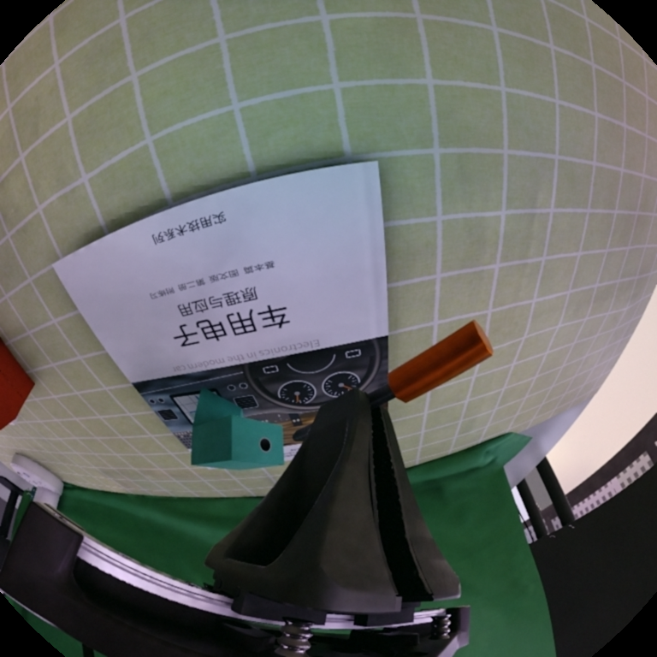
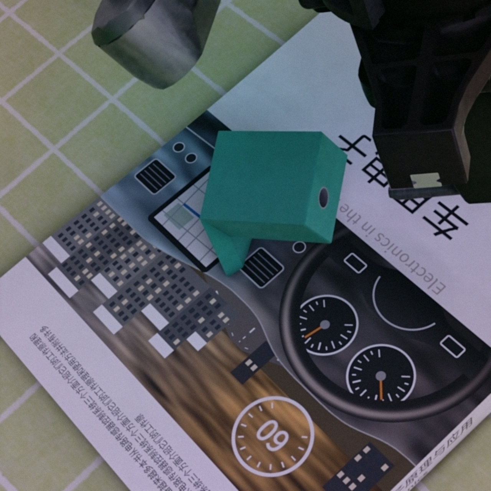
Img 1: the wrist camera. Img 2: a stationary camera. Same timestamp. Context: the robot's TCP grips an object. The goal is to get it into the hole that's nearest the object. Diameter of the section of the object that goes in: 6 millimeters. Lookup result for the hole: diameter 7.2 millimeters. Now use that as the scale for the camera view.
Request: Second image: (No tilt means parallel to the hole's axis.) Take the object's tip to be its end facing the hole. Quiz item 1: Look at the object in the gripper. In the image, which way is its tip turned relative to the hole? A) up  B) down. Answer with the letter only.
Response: B
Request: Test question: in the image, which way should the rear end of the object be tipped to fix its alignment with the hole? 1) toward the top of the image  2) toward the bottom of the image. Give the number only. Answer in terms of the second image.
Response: 2
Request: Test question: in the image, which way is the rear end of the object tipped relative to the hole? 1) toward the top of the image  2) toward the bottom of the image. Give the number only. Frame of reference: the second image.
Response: 1
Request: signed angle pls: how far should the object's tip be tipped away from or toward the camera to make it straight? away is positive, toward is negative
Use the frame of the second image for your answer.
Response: +8°
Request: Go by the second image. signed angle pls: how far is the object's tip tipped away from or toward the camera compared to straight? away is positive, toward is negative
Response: -8°
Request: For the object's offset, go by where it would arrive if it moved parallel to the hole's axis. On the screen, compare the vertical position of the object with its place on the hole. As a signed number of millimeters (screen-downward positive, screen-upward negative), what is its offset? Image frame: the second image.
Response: -2.9 mm
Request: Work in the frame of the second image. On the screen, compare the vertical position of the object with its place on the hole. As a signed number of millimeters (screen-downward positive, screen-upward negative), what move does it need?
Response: +2.9 mm
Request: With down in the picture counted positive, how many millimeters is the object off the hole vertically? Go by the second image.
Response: -2.9 mm
